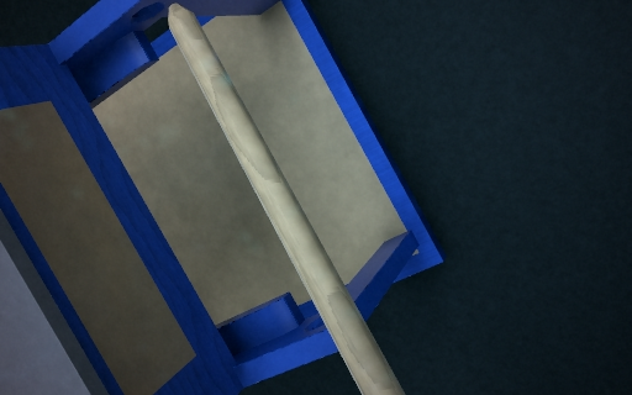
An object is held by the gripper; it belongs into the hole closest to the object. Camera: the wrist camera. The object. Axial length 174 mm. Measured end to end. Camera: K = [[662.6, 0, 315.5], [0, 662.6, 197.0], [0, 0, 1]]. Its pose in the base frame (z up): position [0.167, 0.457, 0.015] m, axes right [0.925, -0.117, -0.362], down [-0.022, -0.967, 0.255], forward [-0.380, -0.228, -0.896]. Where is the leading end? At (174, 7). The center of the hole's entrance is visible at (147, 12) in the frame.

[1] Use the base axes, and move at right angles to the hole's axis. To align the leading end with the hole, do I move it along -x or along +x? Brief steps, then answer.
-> Move right ≈ -7.9 mm, along [0.79, 0.36, -0.50]
Move farther from the camera ≈ 9.3 mm, along [-0.46, -0.19, -0.87]
x: -7.9 × 0.79 + 9.3 × -0.46 = -10.5 mm
Answer: -x

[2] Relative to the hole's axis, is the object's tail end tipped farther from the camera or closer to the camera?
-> Closer

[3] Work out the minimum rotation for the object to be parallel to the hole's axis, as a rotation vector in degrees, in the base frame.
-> [22, 10, -12]

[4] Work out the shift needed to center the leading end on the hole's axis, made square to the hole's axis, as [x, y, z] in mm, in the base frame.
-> [-10.5, -4.6, -4.1]

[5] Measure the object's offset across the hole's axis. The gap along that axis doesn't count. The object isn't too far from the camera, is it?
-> No, it isn't.

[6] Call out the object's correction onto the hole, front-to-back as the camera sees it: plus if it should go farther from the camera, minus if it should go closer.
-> +9.3 mm

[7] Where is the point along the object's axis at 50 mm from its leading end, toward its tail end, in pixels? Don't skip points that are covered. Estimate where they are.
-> (241, 132)

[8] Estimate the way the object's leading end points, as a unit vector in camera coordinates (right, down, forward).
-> [-0.45, -0.80, 0.40]

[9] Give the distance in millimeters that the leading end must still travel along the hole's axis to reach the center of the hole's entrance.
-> 5.1 mm
